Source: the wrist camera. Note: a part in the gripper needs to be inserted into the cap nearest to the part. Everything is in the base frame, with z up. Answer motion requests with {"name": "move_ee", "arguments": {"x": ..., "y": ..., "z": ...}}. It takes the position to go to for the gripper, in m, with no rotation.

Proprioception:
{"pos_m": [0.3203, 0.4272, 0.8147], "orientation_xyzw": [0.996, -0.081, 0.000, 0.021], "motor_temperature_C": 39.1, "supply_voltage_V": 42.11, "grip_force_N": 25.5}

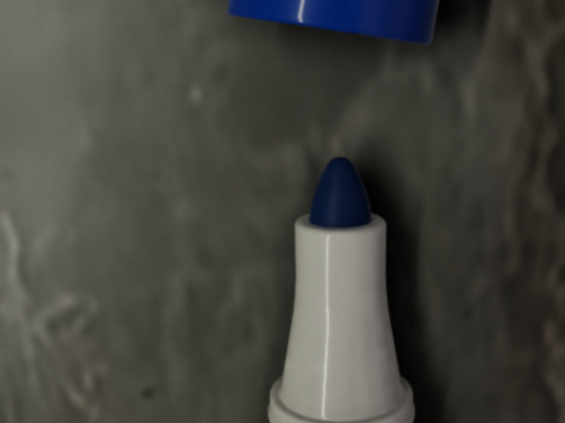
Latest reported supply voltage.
42.11 V

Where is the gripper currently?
[0.3203, 0.4272, 0.8147]
